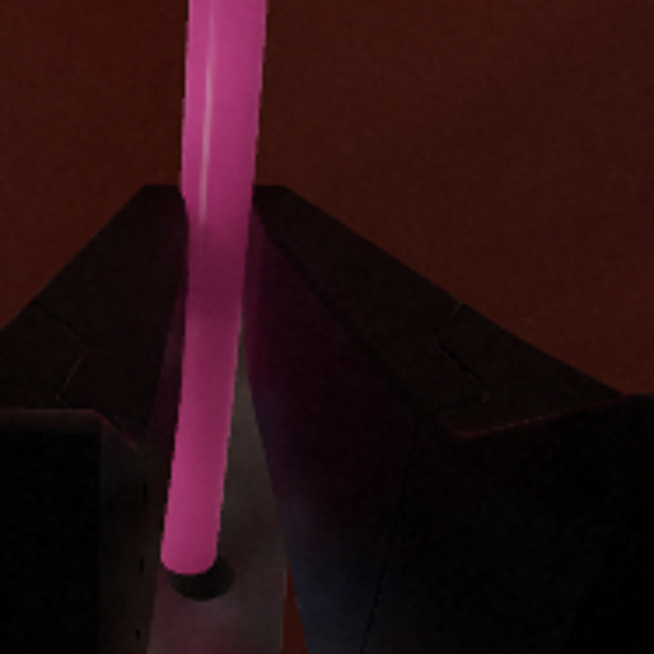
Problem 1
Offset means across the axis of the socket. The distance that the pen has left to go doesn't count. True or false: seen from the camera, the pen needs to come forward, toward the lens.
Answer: True
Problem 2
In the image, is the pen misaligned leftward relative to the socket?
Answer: Yes
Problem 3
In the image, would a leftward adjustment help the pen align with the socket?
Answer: No
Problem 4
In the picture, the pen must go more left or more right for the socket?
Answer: More right
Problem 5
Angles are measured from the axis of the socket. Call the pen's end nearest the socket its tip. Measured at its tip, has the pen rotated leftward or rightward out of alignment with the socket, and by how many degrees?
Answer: Leftward, 3°
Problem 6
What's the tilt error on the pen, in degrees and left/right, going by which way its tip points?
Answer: 3° left
